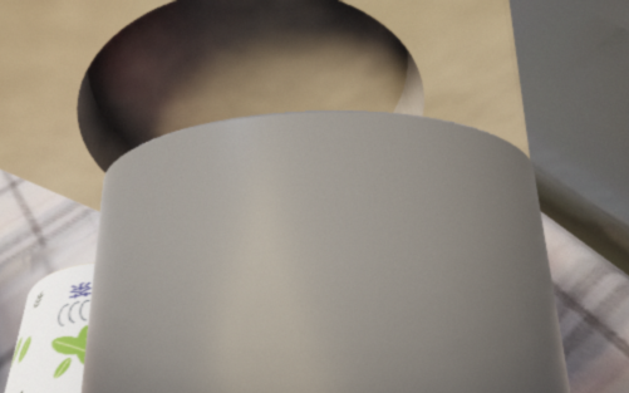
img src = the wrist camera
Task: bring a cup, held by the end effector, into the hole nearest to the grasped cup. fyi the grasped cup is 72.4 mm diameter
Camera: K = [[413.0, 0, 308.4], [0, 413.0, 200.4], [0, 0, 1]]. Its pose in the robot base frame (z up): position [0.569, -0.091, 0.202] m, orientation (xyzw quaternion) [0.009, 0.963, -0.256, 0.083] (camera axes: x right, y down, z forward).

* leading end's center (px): (316, 203)
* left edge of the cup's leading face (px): (123, 207)
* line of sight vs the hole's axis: 50 degrees
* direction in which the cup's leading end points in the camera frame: [-0.02, -0.96, 0.28]
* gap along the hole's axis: 20.7 mm
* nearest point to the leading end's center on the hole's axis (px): (269, 224)
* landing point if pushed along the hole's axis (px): (303, 121)
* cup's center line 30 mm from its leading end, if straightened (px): (345, 372)
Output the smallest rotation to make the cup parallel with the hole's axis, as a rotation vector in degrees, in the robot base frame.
[13, 2, 9]
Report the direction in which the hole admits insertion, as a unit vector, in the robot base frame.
[0.16, -0.99, 0.00]
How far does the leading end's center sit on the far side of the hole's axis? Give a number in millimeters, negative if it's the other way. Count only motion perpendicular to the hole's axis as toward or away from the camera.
-5.6
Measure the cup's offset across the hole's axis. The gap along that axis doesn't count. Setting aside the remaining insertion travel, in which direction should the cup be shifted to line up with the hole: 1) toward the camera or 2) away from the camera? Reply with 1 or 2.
2
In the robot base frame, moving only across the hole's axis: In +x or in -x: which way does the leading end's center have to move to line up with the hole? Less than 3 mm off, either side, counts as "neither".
+x
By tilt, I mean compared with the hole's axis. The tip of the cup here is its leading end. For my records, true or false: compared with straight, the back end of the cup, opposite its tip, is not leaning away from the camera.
False
